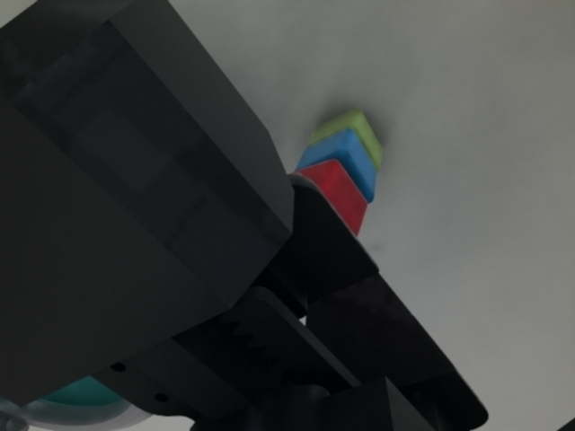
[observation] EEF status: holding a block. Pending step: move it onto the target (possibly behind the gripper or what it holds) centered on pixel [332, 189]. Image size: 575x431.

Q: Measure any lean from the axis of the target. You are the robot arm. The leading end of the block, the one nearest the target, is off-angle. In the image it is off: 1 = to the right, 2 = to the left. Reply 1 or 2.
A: 1
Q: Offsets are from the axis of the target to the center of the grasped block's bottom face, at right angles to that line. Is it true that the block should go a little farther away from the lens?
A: Yes
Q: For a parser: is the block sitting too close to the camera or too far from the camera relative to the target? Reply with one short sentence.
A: It is too close to the camera.
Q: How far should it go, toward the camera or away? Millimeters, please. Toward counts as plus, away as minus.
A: -5.4 mm
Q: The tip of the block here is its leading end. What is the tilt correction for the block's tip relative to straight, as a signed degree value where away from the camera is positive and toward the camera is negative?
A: +16°
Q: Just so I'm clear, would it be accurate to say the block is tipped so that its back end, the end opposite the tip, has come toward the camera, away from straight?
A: No
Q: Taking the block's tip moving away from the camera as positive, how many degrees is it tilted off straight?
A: -16°
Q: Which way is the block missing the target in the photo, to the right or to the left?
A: It's missing it to the left.
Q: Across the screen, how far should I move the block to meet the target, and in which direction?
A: 2.4 mm to the right
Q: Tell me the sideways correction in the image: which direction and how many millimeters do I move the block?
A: Right, 2.4 mm
